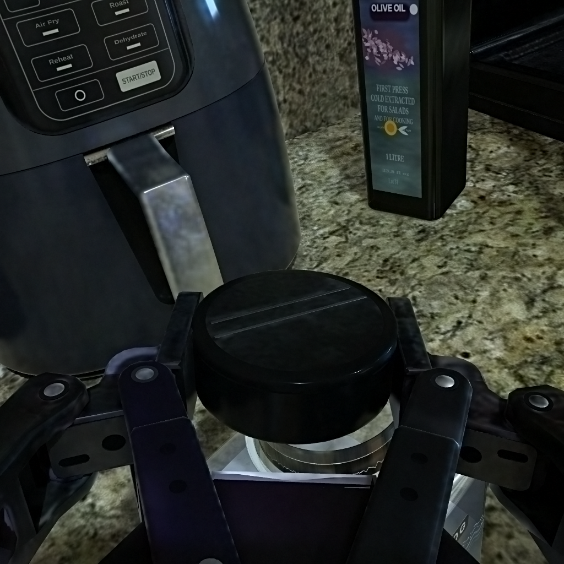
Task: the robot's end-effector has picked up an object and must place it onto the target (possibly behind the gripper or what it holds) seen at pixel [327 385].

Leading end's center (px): [293, 374]
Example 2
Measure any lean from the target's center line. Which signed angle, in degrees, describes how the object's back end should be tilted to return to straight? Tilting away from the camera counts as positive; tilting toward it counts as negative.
-7°
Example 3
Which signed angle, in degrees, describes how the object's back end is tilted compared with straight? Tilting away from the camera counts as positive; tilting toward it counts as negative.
+7°
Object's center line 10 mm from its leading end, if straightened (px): [287, 348]
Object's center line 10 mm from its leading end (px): [293, 345]
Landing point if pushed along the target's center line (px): [298, 398]
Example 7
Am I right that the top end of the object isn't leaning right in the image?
No
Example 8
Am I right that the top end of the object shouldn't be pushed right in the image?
Yes
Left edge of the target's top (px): [245, 400]
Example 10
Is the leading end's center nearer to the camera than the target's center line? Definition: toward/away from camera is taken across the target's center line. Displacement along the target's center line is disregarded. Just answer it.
Yes
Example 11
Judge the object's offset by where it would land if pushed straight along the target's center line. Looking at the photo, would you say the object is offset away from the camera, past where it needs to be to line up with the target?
No
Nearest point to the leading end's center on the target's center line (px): [323, 361]
